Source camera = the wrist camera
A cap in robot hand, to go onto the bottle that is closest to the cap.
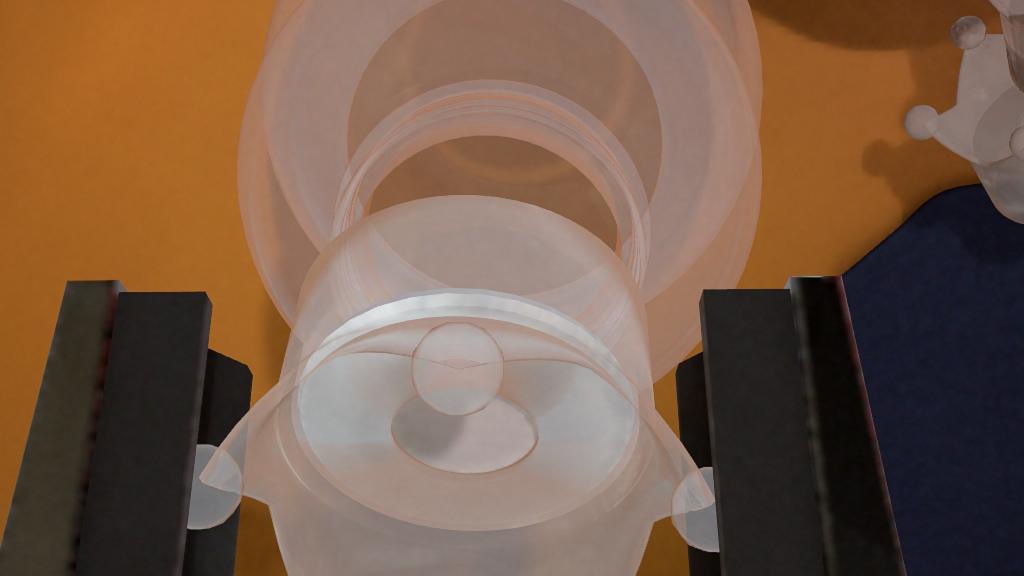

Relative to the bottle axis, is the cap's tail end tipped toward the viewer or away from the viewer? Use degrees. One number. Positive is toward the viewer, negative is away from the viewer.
-22

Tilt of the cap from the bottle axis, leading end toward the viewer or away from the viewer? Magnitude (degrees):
22° toward

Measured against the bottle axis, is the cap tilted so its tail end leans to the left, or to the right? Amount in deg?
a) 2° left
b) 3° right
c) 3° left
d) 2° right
b

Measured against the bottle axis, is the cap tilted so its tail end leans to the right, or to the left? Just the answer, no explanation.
right

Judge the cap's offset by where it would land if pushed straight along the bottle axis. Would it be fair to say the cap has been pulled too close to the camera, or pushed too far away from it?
pushed
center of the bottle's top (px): (483, 272)
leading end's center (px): (472, 331)
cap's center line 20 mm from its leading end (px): (461, 474)
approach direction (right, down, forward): [0.03, -0.35, 0.94]
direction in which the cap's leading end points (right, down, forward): [0.03, -0.67, 0.74]
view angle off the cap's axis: 45°
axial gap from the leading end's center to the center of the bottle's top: 0.0091 m
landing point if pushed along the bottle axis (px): (477, 302)
